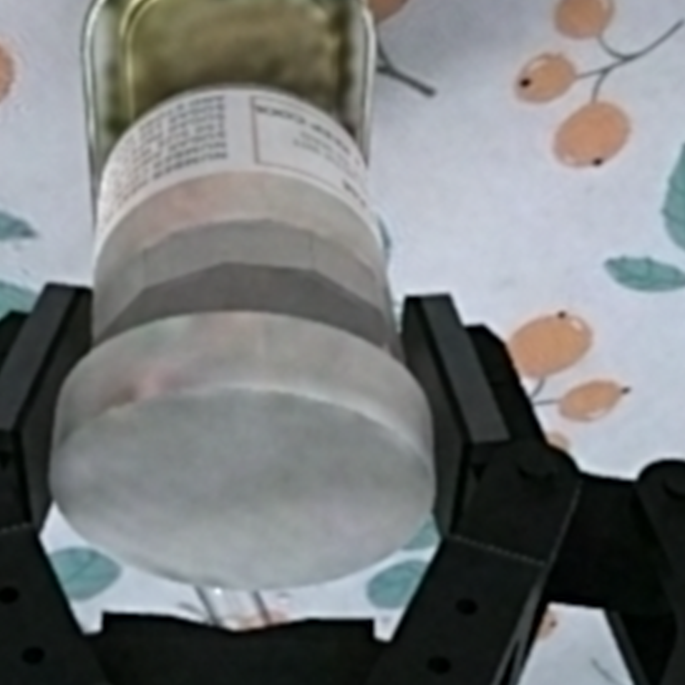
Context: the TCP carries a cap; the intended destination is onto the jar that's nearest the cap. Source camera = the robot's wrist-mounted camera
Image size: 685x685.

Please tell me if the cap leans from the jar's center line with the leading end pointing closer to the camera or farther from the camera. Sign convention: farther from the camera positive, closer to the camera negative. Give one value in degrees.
-8
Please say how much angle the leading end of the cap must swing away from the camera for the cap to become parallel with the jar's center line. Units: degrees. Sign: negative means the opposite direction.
+8
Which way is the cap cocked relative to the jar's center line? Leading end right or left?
right
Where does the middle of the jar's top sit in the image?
(246, 384)
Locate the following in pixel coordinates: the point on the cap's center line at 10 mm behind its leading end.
(241, 487)
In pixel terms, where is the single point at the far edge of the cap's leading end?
(252, 525)
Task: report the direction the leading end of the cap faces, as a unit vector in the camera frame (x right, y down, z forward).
[-0.04, -0.65, 0.76]
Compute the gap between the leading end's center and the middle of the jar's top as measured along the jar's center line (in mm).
9.8 mm
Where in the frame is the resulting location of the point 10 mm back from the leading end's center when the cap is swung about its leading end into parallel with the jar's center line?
(247, 481)
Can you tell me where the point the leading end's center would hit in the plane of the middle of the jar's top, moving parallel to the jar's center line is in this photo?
(240, 384)
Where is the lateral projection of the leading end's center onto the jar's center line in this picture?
(249, 431)
